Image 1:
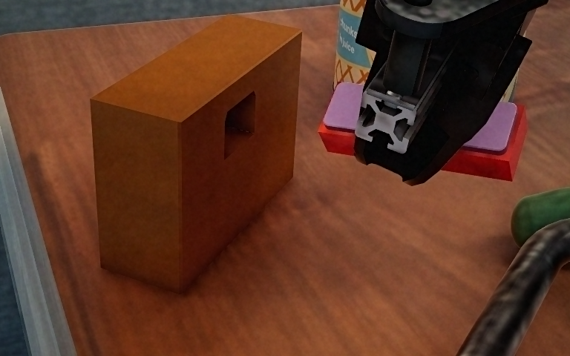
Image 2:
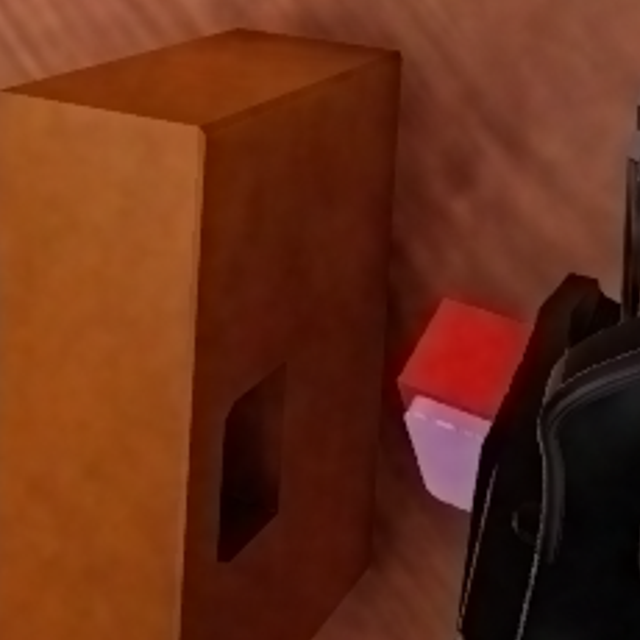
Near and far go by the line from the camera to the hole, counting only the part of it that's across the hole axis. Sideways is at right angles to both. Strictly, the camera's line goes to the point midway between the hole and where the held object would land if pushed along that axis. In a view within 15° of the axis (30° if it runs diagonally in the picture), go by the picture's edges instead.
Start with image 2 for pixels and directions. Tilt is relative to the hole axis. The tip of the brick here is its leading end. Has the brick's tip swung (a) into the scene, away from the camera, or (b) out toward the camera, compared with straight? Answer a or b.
a

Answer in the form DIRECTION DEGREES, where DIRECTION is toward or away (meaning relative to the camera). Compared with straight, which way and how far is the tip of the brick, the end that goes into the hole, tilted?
away 5

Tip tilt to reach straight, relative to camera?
5° toward the camera.

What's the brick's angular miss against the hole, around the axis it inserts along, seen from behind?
33 degrees counterclockwise

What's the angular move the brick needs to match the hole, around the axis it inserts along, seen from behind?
33 degrees clockwise

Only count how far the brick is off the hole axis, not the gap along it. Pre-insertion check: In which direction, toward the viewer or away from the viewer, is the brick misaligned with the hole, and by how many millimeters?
Toward the viewer, 8.0 mm

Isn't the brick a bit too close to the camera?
Yes

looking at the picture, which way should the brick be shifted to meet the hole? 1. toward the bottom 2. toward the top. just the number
1

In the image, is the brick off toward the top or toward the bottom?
Top

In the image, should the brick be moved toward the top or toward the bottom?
Bottom

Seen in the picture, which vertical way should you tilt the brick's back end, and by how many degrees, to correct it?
Up, 5°
